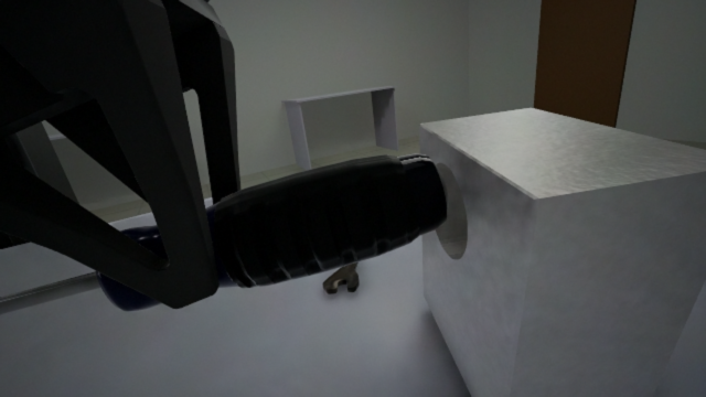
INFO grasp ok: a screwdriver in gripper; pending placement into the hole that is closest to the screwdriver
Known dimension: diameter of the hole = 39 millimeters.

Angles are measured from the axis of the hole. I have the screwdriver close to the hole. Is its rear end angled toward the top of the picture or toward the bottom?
Bottom
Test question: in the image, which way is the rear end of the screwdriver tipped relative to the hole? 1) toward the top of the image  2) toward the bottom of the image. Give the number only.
2
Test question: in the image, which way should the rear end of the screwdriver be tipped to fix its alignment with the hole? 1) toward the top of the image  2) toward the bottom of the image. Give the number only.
1
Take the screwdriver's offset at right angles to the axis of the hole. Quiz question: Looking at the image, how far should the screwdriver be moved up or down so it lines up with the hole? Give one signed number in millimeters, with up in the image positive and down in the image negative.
-9.2 mm
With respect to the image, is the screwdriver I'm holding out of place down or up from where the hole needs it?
up
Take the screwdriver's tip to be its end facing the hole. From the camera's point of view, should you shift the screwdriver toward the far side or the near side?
The far side
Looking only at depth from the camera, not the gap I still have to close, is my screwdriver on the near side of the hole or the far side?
It's on the near side.
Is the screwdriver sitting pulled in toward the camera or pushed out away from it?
Pulled in toward the camera, 16.7 mm.
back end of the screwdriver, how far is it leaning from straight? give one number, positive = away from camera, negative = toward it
+4°
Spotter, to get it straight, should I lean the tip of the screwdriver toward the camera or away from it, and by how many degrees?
Away from the camera, 4°
